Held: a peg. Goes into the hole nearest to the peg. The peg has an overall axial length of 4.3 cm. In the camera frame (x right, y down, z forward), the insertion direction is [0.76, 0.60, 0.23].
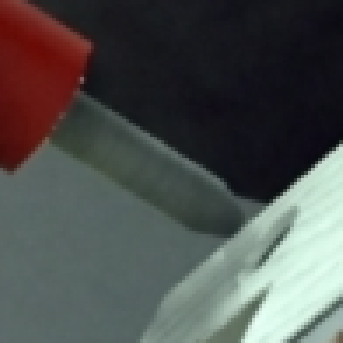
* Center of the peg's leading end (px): (238, 226)
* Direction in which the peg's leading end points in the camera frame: [0.81, 0.49, 0.33]
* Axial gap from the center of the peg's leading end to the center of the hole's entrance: 1.6 mm
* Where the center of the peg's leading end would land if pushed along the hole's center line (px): (250, 236)
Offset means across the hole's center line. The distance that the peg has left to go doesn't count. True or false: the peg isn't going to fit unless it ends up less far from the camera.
True
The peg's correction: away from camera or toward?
Toward the camera.
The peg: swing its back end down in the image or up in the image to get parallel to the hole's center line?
Up
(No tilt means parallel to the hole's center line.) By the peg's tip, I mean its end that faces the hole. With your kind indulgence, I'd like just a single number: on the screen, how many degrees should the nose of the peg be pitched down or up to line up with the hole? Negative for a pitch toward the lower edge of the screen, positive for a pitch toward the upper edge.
-6°
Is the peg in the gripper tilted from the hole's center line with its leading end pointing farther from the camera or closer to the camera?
Farther
